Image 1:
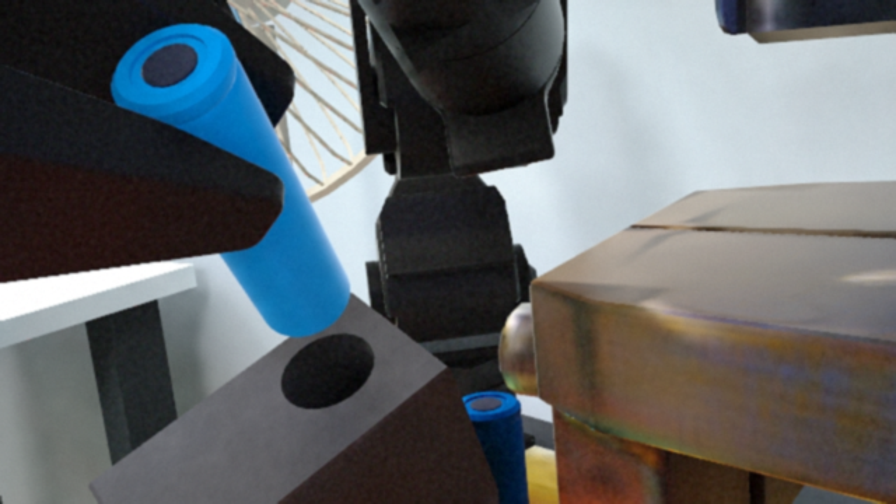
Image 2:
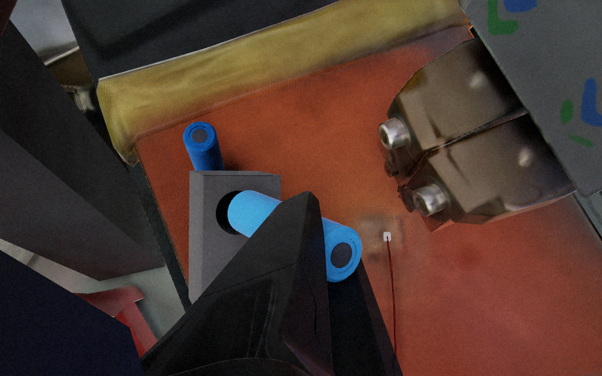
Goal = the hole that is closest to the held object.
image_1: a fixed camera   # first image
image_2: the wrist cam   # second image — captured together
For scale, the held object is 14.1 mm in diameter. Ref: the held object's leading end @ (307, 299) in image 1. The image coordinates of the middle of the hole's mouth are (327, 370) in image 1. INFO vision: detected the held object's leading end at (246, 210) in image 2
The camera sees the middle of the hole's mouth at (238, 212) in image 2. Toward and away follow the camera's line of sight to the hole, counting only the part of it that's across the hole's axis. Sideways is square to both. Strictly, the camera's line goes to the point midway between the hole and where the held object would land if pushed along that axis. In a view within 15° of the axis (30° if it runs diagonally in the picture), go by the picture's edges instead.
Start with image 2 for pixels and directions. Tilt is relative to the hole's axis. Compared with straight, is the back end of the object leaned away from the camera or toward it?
Away from the camera
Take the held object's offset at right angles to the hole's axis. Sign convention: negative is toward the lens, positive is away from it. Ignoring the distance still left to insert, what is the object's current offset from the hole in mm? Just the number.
-1.8
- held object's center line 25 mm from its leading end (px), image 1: (249, 200)
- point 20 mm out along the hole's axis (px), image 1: (281, 281)
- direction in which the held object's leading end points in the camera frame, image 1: [0.19, 0.56, 0.81]
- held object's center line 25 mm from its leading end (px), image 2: (287, 230)
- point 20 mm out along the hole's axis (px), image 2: (253, 221)
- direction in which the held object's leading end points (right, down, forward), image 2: [-0.56, -0.18, 0.81]
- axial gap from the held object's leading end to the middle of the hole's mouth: 13.7 mm
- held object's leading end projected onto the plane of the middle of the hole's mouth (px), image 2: (236, 205)
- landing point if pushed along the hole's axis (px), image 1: (337, 358)
